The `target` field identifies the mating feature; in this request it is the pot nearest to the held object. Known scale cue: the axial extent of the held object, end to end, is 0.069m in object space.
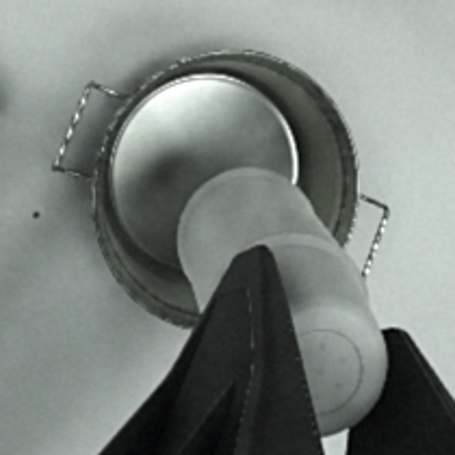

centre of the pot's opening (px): (235,190)
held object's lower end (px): (247,236)
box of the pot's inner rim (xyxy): [97, 54, 356, 328]
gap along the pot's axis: 16.1 mm
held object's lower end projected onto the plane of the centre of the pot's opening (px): (231,223)
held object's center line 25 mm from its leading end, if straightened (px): (278,262)
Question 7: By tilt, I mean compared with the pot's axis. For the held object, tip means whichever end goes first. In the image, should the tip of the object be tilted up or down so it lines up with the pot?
down
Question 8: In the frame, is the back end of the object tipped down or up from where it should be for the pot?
down
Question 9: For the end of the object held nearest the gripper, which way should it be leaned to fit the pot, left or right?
right
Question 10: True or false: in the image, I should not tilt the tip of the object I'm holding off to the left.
False
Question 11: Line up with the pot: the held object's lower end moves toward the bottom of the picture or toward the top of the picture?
up
